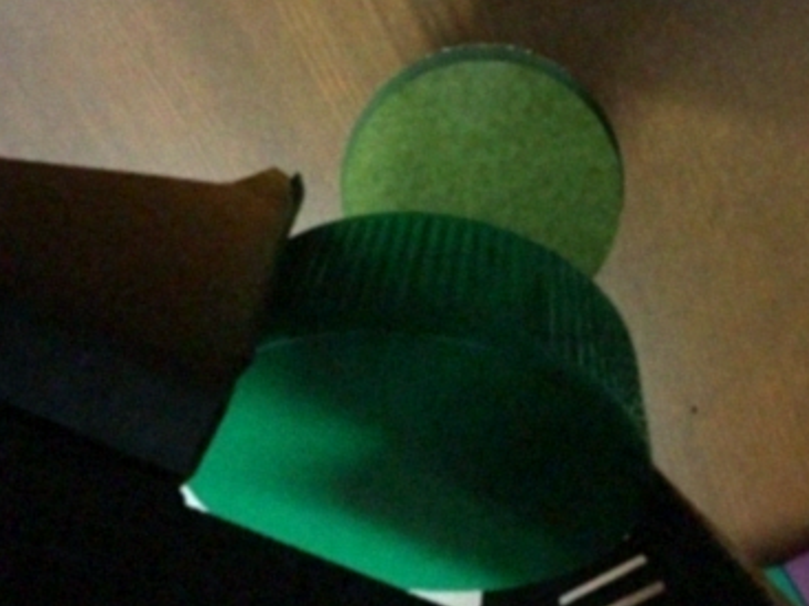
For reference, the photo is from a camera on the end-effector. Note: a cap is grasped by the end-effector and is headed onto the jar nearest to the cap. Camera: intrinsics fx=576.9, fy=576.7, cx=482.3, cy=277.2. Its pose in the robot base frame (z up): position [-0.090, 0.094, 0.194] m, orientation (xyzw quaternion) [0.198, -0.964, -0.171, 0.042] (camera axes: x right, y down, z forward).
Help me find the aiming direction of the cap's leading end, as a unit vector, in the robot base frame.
[0.07, -0.33, -0.94]
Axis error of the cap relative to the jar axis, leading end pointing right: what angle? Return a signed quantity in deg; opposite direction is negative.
2
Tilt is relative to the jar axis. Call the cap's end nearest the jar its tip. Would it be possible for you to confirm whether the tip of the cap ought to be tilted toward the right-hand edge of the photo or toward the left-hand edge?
It ought to be tilted toward the left-hand edge.
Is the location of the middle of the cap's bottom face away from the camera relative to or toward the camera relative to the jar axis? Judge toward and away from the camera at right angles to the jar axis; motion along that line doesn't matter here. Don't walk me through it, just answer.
Away
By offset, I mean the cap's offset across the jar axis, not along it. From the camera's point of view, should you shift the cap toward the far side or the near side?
The near side
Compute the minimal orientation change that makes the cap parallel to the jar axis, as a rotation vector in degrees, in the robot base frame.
[19, 4, 0]
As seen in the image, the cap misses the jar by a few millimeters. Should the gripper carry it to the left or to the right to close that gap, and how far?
To the right, 8.1 mm
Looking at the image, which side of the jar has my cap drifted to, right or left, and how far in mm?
Left, 8.1 mm
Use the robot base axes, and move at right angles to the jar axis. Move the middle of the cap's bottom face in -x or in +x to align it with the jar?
-x
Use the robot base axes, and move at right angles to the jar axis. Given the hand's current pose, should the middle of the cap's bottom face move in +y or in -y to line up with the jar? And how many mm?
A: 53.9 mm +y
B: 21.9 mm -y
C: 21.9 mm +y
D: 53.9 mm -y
B
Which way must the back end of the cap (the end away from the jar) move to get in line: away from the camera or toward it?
Toward it
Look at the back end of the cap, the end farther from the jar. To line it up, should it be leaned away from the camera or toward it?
Toward it
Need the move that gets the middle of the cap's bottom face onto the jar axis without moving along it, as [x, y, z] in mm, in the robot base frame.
[-1.0, -21.9, 0.0]
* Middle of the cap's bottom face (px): (429, 380)
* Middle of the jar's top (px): (484, 208)
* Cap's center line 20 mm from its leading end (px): (411, 493)
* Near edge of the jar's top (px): (496, 59)
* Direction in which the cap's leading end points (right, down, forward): [0.05, -0.64, 0.77]
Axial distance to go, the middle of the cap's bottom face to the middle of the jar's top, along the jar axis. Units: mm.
Unclear from nearly end-on: probably 32 to 45 mm. A side view would help.
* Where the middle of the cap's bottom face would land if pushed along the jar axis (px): (441, 295)
